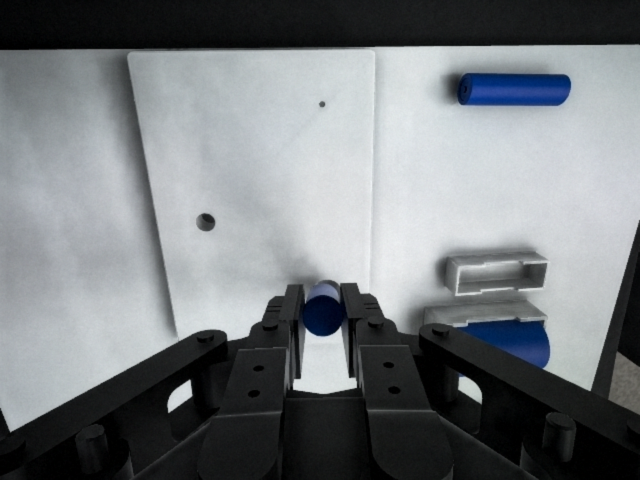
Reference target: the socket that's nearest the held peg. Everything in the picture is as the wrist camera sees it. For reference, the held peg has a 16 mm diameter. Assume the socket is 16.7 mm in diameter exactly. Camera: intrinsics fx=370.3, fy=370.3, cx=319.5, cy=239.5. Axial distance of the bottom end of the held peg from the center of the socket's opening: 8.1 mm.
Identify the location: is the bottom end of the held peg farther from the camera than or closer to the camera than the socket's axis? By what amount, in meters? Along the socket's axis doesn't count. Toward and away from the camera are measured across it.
0.002 m closer
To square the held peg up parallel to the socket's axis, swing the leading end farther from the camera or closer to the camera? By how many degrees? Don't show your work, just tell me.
22° closer
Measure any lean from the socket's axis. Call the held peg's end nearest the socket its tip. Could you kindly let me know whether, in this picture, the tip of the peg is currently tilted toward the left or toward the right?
The tip is tilted toward the right.
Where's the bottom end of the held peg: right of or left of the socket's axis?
left
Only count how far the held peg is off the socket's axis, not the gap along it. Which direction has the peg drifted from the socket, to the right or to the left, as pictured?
It has drifted to the left.
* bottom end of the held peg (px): [323, 298]
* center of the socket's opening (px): [326, 294]
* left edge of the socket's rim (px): [311, 297]
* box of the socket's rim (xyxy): [310, 280, 341, 307]
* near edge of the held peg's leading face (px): [319, 283]
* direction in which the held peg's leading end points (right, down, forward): [0.01, 0.03, 1.00]
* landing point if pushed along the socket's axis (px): [321, 291]
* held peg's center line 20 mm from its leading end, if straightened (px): [328, 319]
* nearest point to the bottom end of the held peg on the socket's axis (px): [328, 301]
